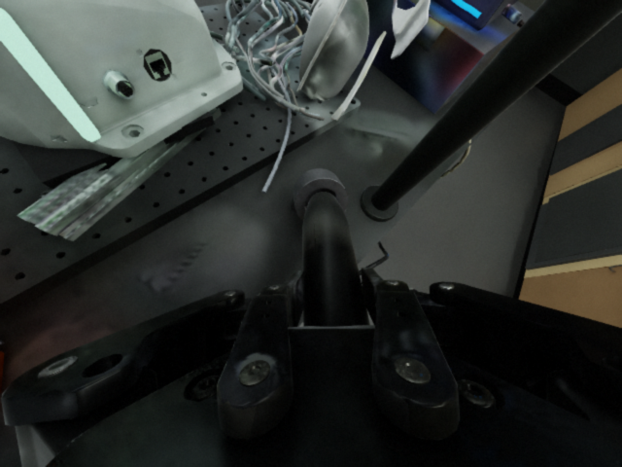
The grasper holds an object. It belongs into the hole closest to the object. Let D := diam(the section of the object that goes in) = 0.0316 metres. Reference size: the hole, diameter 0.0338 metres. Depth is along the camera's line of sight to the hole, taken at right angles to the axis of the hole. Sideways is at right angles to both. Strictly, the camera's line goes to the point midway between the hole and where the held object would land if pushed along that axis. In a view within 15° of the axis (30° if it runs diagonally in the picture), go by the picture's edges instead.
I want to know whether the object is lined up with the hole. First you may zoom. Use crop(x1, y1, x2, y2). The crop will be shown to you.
crop(260, 110, 450, 300)
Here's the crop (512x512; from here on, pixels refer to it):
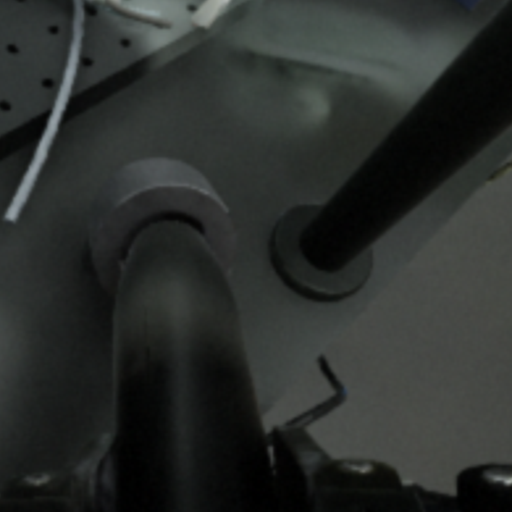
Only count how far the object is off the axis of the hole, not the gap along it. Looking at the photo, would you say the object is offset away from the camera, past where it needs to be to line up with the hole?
No
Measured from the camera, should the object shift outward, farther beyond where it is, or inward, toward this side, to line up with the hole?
Outward
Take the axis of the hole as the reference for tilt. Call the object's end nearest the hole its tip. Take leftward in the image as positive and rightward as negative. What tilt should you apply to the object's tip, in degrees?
10.1°
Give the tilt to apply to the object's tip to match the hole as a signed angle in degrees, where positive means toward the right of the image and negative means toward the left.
-10.1°
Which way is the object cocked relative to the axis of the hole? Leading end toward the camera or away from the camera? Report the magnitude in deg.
toward, 13.3°
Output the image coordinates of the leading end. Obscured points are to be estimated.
[167, 246]
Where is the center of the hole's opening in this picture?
[165, 255]
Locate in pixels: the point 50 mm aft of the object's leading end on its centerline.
[180, 365]
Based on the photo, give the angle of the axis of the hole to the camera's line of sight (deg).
29.8°
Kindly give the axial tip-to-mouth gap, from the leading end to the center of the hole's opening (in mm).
4.7 mm
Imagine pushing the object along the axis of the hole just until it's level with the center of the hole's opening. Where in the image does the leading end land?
[165, 240]
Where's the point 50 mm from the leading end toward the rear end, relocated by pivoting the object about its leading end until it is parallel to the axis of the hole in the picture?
[200, 330]
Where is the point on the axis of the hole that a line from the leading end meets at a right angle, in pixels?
[168, 261]
